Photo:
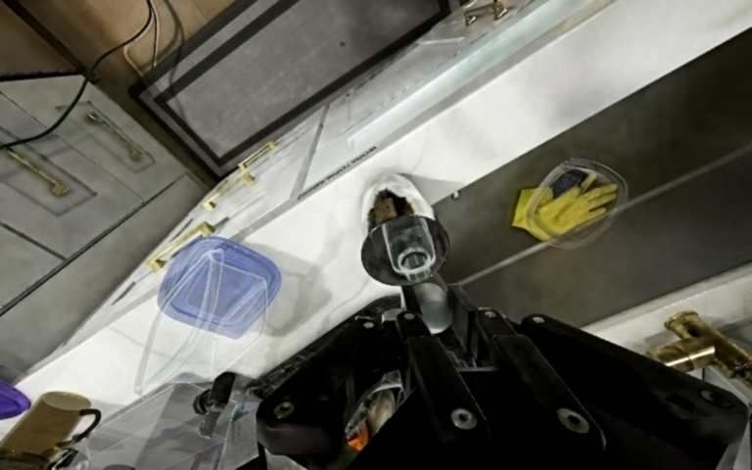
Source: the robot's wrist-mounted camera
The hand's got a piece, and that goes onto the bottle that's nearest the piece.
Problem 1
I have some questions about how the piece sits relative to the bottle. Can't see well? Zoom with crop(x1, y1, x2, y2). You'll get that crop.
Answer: crop(380, 250, 480, 350)
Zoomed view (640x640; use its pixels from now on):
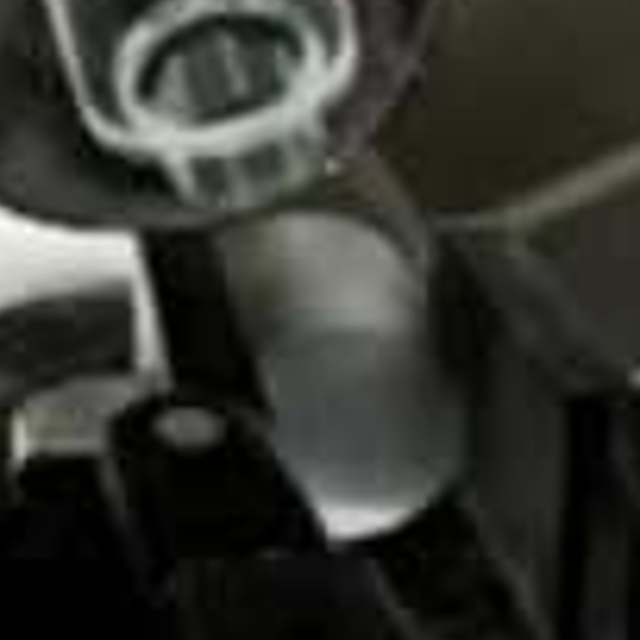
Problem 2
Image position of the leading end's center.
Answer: (300, 315)
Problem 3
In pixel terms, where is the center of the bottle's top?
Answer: (245, 153)
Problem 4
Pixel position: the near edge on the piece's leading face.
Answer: (269, 218)
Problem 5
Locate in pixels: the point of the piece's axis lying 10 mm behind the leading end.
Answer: (321, 376)
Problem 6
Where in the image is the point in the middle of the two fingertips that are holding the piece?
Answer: (310, 313)
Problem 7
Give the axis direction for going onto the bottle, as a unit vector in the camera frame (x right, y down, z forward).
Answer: [-0.09, -0.56, 0.82]
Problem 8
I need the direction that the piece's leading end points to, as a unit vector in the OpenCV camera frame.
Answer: [-0.02, -0.35, 0.94]
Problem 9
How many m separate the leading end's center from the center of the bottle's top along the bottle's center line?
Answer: 0.0228 m
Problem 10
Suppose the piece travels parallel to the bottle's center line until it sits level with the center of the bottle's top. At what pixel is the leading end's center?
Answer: (249, 157)
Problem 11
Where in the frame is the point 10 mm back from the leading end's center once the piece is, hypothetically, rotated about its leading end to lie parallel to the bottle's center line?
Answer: (326, 395)
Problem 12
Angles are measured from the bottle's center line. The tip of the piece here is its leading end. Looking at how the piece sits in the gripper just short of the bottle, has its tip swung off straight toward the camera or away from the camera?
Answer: Its tip has swung 14.3° away from the camera.
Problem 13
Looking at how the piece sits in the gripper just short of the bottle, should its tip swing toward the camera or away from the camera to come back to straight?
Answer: Its tip should swing 14.3° toward the camera.
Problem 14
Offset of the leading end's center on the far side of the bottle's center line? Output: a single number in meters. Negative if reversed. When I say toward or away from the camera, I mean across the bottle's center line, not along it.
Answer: 0.0007
